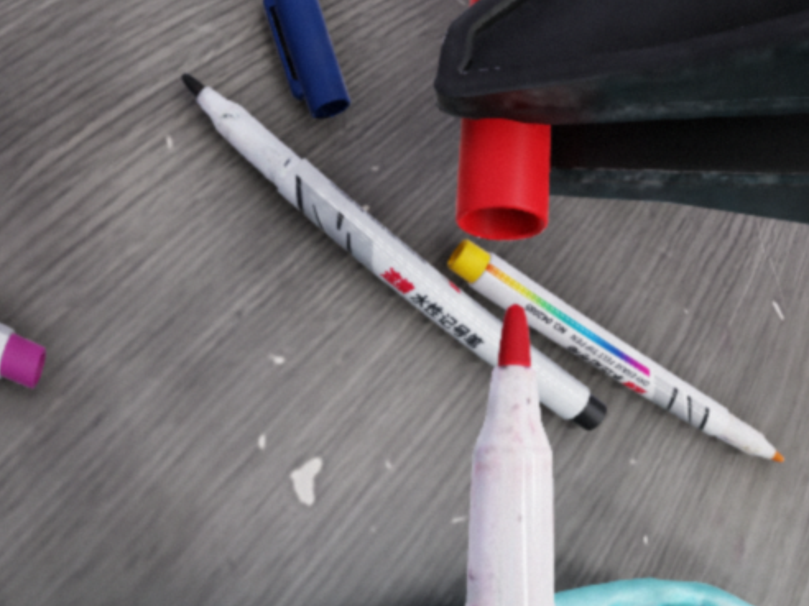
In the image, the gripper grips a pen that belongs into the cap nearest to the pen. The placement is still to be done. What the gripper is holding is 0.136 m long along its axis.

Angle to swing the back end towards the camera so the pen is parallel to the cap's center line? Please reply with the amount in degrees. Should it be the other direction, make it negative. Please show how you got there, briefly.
If it were straight, the pen would be seen about 74° from end-on
It's seen about 74° from end-on
Its back end leans 74 - 74 = 0°
So: 0
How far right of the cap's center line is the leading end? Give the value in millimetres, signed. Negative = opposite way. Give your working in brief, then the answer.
Leading end at (515, 304), cap at (501, 224)
Gap along the axis ≈ 10.2 mm
Pushed straight in, it lands at (518, 217)
Its miss has a component of 16.5 px right
Scale that way ≈ 8.74 px/mm
Offset = 16.5 / 8.74 = 1.9 mm
So: 1.9
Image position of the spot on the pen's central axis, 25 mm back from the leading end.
(511, 540)
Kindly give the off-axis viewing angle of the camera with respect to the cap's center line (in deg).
67 degrees
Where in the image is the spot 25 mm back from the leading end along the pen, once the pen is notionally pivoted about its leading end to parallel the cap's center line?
(510, 540)
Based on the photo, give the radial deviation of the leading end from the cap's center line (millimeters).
2.8 mm
